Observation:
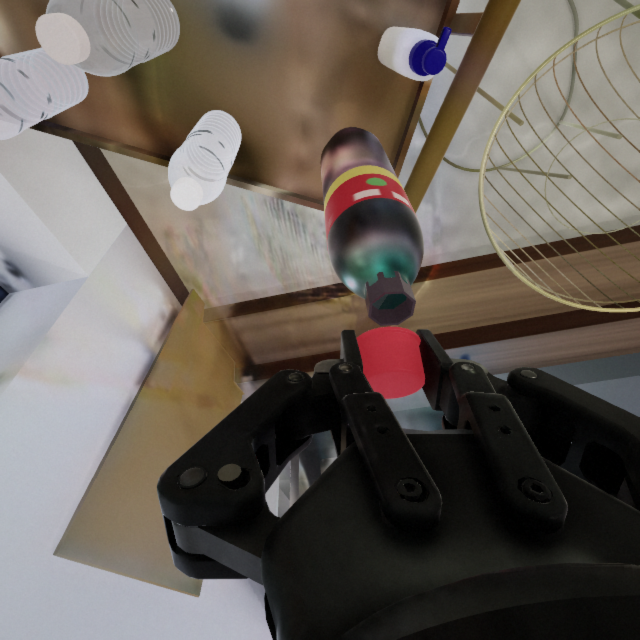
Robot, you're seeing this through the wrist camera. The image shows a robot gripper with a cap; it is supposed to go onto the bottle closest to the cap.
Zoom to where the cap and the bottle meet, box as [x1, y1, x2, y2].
[280, 240, 450, 410]
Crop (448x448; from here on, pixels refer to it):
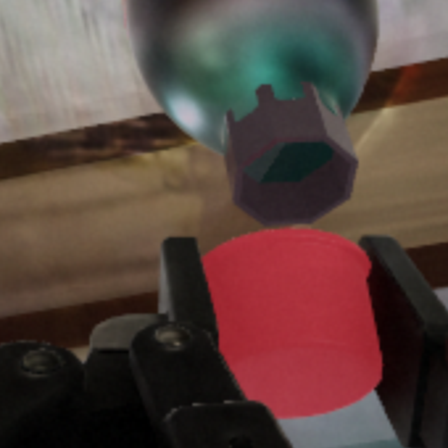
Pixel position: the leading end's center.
(278, 279)
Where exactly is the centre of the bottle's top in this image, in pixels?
(294, 183)
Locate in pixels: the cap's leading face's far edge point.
(293, 322)
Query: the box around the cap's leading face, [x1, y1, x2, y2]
[187, 226, 372, 324]
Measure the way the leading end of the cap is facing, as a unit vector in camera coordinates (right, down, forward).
[0.01, -0.80, 0.60]
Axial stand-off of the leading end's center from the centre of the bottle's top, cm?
2.6 cm
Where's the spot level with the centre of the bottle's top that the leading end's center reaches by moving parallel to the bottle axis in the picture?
(256, 184)
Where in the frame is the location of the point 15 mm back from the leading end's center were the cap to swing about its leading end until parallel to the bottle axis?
(294, 345)
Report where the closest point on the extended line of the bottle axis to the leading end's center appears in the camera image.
(321, 277)
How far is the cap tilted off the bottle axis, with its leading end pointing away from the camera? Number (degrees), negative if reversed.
-8
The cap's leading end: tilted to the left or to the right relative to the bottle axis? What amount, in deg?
5° right
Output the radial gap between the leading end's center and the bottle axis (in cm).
0.8
